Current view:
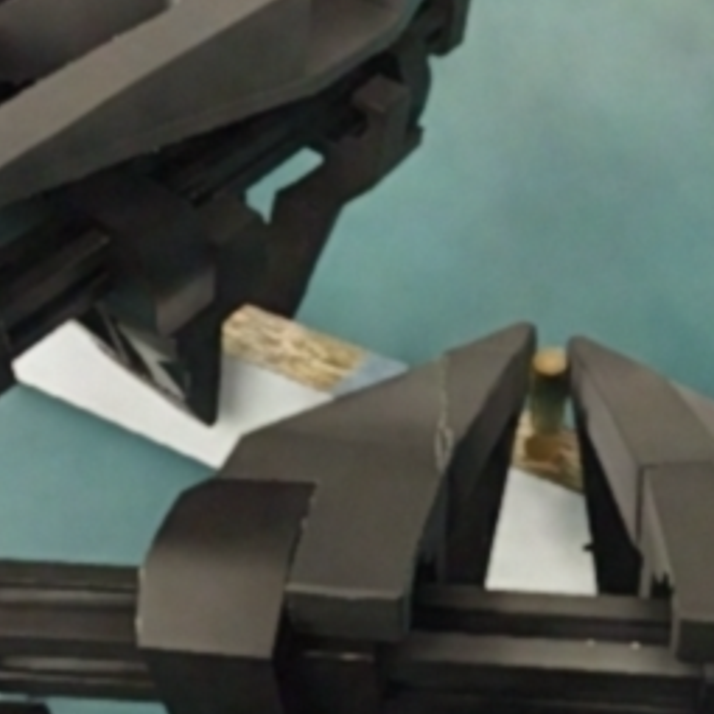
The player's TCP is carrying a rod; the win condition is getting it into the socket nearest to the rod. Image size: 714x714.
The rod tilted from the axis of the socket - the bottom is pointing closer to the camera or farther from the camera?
Farther

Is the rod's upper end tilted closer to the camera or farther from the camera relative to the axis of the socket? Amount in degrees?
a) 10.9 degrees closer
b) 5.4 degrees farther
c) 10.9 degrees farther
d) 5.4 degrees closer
a

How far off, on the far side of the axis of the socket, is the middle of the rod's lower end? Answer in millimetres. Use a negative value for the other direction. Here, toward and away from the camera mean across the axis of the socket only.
3

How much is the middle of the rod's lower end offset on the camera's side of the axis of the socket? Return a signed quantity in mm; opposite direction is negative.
-3

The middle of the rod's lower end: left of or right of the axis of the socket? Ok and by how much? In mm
1 mm right

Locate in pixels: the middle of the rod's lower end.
(545, 425)

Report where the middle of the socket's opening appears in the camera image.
(541, 447)

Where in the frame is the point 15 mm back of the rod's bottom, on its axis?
(548, 387)

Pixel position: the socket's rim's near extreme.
(540, 462)

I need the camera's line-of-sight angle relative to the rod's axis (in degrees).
29.6

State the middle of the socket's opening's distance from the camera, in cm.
18.0 cm

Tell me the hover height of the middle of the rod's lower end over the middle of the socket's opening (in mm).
3

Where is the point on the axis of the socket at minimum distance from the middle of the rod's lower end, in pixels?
(542, 437)

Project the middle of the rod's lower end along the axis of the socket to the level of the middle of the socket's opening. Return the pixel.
(545, 435)
